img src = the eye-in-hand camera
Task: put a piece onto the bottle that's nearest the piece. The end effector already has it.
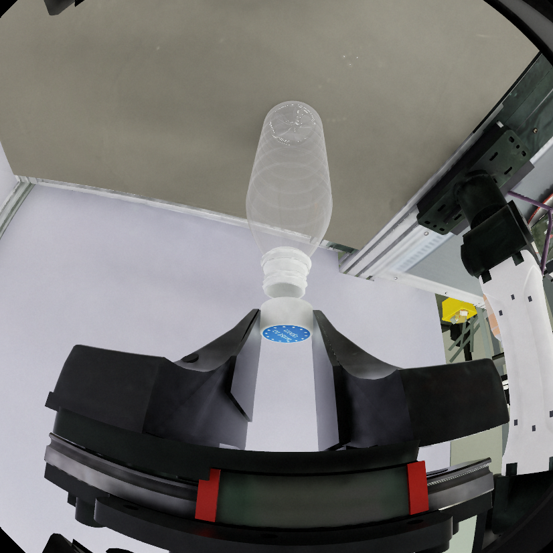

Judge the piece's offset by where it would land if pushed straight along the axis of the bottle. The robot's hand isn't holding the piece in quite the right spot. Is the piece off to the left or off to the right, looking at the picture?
It's off to the right.

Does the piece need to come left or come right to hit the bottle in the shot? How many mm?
Left, 2.0 mm

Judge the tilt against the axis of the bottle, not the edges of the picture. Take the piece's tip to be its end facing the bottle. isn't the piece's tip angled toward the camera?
no

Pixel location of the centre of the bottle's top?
(284,292)

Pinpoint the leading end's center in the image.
(286,309)

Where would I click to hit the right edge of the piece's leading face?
(313,310)

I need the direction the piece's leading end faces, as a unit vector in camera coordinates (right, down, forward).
[0.03, -0.81, 0.58]

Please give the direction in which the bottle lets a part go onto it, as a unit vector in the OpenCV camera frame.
[0.06, -0.86, 0.51]

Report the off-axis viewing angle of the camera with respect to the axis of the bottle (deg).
64

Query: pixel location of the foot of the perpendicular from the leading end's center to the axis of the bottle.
(283,309)

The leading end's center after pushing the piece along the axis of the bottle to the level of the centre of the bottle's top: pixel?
(287,292)

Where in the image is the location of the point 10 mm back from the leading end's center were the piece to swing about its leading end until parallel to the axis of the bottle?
(285,326)
